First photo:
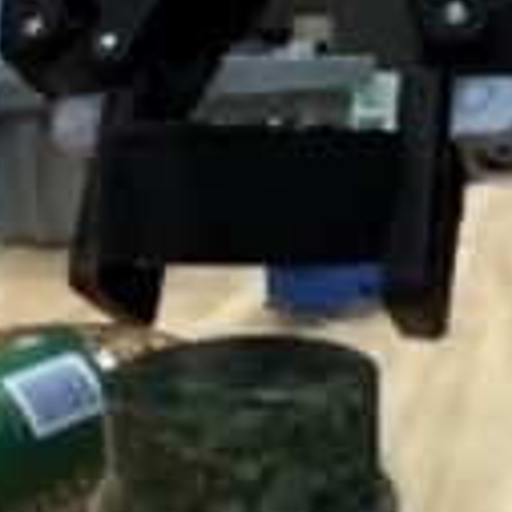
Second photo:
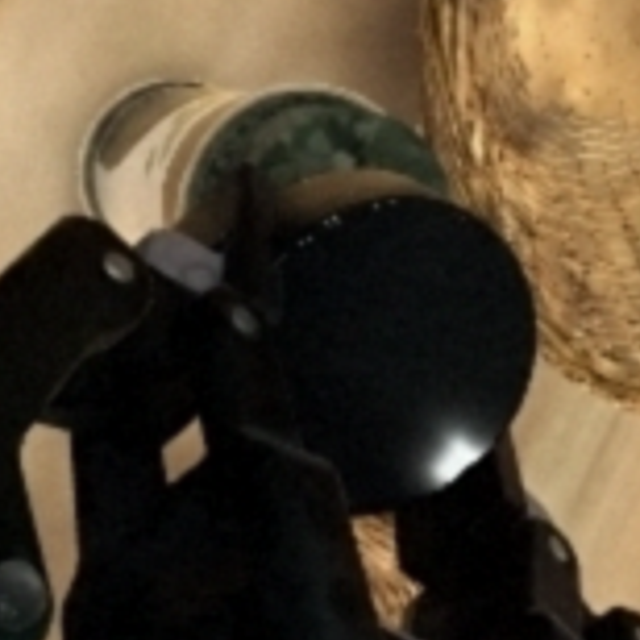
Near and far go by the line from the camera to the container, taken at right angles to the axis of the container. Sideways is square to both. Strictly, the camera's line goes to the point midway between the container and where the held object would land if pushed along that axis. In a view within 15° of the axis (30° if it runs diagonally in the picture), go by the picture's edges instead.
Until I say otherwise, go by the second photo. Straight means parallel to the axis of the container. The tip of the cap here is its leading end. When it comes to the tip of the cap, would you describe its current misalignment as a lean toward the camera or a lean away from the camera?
Away

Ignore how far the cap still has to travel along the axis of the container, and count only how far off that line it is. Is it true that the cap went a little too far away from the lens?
No

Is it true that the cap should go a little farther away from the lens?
Yes

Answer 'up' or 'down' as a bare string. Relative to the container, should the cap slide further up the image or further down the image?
up

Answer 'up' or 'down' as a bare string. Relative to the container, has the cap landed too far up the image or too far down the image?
down

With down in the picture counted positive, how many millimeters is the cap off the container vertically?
14.4 mm

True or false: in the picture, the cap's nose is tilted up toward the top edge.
True

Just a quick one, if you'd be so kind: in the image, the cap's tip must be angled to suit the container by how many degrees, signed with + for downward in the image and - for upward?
+8.5°
